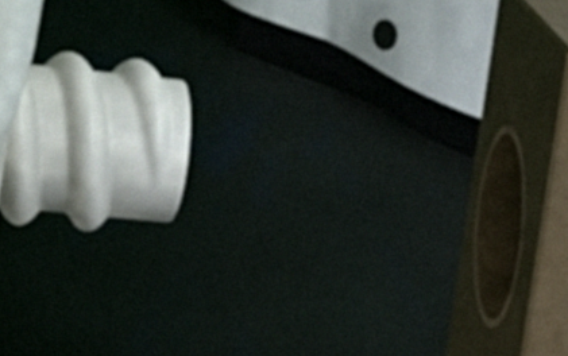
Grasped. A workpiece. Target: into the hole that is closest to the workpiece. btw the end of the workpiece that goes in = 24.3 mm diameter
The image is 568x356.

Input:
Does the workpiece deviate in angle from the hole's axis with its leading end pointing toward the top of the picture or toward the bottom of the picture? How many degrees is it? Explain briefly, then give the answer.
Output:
Leading end at (176, 151)
20 mm back along its center line: (33, 137)
If it were straight, that would be at (32, 139)
The difference has a component of 1.8 px toward the top of the picture
At about 7.28 px/mm, that's 1.8 / 7.28 = 0.2 mm
Its back end leans asin(0.2 / 20) = 1° that way, so its leading end points toward the bottom of the picture
Answer: Down, 1°

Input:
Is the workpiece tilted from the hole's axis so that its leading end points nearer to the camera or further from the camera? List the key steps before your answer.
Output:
Leading end at (176, 151)
20 mm back along its center line: (33, 137)
If it were straight, that would be at (32, 139)
The difference has a component of 0.6 px nearer to the camera
At about 0.61 px/mm, that's 0.6 / 0.61 = 1.0 mm
Its back end leans asin(1.0 / 20) = 3° that way, so its leading end points further from the camera
Answer: Further

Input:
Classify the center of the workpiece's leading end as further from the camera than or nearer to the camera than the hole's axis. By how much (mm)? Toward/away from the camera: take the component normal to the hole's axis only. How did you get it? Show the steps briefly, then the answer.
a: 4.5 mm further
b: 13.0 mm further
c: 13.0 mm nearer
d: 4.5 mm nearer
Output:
Leading end at (176, 151), hole at (498, 226)
Gap along the axis ≈ 47.7 mm
Pushed straight in, it lands at (510, 179)
Its miss has a component of 7.5 px nearer to the camera
Scale that way ≈ 1.67 px/mm
Offset = 7.5 / 1.67 = 4.5 mm
Answer: d
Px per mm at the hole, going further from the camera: 1.7
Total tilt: 3°
